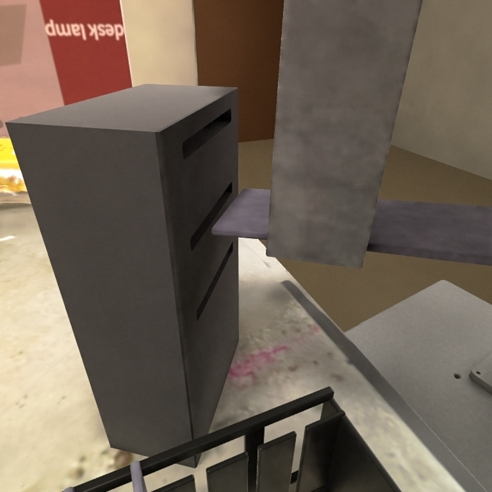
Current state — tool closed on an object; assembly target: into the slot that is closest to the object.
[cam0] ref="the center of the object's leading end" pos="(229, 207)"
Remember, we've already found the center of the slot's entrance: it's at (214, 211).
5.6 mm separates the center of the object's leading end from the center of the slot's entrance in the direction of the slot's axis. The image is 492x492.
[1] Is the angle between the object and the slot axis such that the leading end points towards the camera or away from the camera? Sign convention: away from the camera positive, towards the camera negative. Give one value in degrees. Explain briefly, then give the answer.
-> Leading end at (229, 207)
50 mm back along its center line: (378, 221)
If it were straight, that would be at (379, 223)
The difference has a component of 0.7 px away from the camera
At about 0.5 px/mm, that's 0.7 / 0.5 = 1.4 mm
Its tail end leans asin(1.4 / 50) = 2° that way, so its leading end points towards the camera
Final answer: -2
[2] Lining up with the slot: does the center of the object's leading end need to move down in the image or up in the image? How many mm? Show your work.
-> Leading end at (229, 207), slot at (214, 211)
Gap along the axis ≈ 5.6 mm
Pushed straight in, it lands at (214, 206)
Its miss has a component of 5.3 px up in the image
Scale that way ≈ 2.84 px/mm
Offset = 5.3 / 2.84 = 1.9 mm
Final answer: 1.9 mm down
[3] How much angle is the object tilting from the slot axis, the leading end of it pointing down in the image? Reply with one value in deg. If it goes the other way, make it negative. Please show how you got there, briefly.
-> Leading end at (229, 207)
50 mm back along its center line: (378, 221)
If it were straight, that would be at (379, 223)
The difference has a component of 1.7 px up in the image
At about 3.1 px/mm, that's 1.7 / 3.1 = 0.5 mm
Its tail end leans asin(0.5 / 50) = 1° that way, so its leading end points down in the image
Final answer: 1
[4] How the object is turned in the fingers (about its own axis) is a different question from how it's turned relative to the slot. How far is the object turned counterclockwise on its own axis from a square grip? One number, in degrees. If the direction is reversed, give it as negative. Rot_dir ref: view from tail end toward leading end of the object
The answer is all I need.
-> -1
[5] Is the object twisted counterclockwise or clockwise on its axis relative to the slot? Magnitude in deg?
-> 7 deg clockwise
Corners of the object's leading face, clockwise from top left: (242, 187), (242, 194), (211, 235), (211, 226)
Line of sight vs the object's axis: 78 deg
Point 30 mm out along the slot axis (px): (299, 220)
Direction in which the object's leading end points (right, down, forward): [-0.98, -0.11, 0.16]
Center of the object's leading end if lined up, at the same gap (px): (229, 213)
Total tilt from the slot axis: 2 deg
